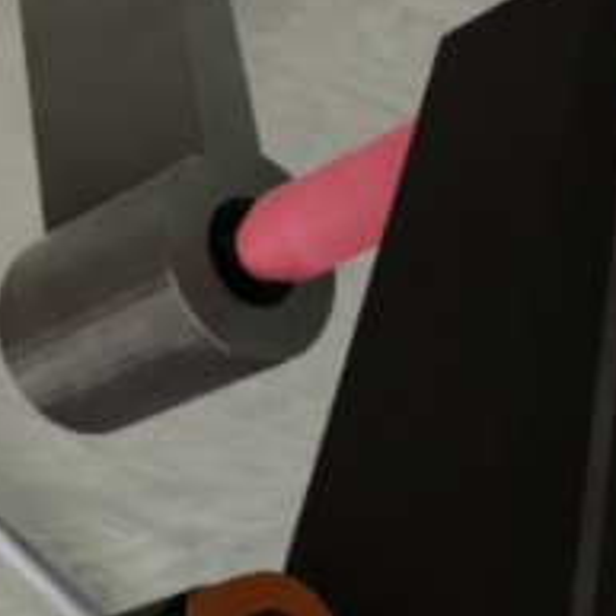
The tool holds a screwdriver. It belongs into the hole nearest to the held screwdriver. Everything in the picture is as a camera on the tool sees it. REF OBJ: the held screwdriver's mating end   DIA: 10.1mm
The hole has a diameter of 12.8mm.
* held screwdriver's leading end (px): (260, 249)
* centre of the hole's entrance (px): (253, 251)
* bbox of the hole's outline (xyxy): [208, 197, 296, 307]
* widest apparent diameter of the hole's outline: 118 px
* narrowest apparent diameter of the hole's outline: 82 px
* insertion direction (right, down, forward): [-0.67, 0.39, 0.62]
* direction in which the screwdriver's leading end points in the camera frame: [-0.68, 0.40, 0.62]
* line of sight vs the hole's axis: 45 deg
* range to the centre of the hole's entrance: 20.6 cm
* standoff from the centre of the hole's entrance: 5.9 mm
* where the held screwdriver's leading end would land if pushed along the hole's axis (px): (225, 266)
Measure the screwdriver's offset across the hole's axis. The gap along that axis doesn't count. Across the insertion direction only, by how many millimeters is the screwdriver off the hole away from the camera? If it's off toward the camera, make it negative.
-4.7 mm
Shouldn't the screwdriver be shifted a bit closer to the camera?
No
